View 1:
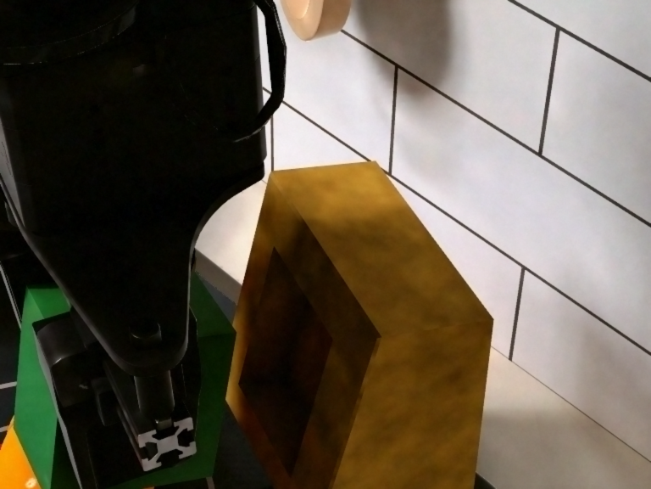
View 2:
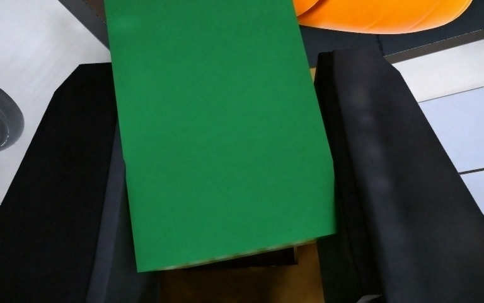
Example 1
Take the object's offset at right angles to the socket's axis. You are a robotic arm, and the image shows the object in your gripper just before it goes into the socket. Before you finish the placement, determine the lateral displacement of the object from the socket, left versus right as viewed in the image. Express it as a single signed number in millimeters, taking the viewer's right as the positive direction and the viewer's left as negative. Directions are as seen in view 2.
+1.8 mm
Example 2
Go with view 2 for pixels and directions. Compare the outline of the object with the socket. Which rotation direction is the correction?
Clockwise
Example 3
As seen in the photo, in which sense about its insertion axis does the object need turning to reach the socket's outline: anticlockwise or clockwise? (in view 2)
clockwise
